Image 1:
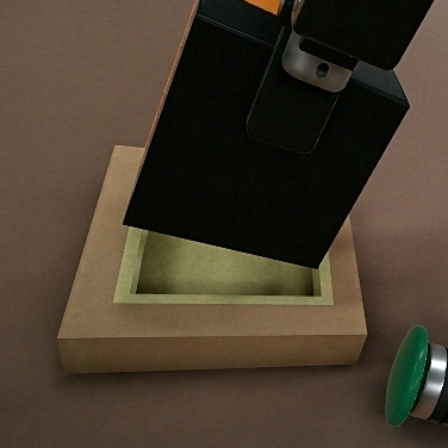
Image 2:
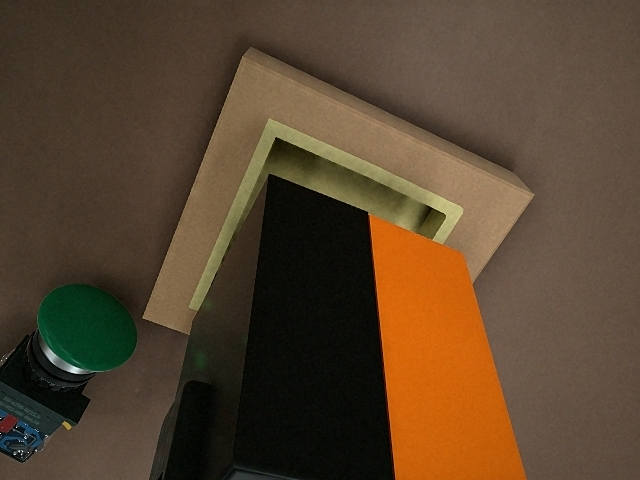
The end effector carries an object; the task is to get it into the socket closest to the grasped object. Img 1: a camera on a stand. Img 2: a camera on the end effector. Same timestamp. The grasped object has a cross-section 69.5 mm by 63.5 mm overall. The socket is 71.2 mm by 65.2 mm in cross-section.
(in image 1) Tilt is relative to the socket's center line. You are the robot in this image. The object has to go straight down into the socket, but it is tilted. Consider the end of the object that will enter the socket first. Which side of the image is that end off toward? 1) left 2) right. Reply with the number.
1
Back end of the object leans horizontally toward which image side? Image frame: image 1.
Right
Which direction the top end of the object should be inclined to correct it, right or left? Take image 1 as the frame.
It should be inclined to the left.
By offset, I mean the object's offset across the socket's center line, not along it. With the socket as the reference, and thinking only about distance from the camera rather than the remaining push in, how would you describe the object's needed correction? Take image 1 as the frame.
Further from the camera
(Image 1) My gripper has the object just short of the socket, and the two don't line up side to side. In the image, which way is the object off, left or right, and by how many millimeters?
Left, 3 mm
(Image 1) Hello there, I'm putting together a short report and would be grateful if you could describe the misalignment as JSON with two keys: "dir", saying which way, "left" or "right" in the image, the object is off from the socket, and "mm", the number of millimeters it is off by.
{"dir": "left", "mm": 3}
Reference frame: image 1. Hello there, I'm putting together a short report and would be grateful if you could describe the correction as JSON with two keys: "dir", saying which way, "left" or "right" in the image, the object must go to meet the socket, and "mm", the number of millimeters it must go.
{"dir": "right", "mm": 3}
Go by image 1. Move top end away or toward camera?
toward
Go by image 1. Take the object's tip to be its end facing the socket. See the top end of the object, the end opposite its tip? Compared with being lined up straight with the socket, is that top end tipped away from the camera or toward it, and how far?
Away from the camera, 7 degrees.
